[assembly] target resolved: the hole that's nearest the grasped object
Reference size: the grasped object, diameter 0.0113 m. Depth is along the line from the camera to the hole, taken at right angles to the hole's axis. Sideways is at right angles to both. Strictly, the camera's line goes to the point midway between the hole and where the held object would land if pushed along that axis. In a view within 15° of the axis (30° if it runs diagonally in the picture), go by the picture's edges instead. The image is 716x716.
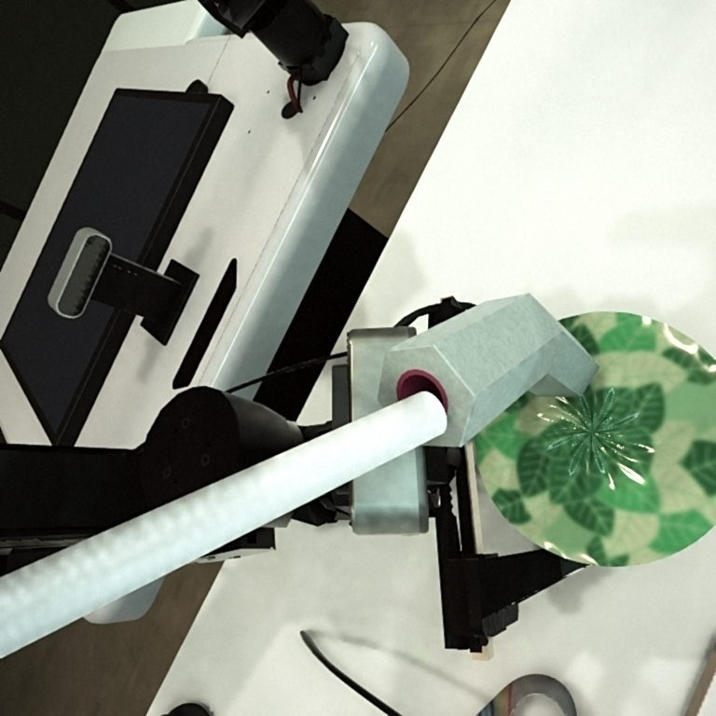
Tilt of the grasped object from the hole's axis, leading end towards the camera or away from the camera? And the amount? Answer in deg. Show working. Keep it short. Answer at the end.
If it were straight, the grasped object would be seen about 42° from end-on
It's seen about 55° from end-on
Its tail end leans 55 - 42 = 13° away from the camera, so its leading end points towards the camera
Answer: towards, 13°
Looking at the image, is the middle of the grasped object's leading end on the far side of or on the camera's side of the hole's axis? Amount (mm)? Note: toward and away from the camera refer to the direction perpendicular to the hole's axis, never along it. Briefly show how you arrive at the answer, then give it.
Leading end at (430, 413), hole at (421, 398)
Gap along the axis ≈ 3.9 mm
Pushed straight in, it lands at (438, 407)
Its miss has a component of 9.3 px towards the camera
Scale that way ≈ 2.98 px/mm
Offset = 9.3 / 2.98 = 3.1 mm
Answer: camera's side, 3.1 mm
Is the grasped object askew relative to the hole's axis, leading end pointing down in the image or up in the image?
down
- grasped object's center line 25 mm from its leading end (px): (346, 453)
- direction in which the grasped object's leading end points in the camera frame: [0.81, -0.30, 0.50]
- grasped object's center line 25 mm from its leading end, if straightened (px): (365, 458)
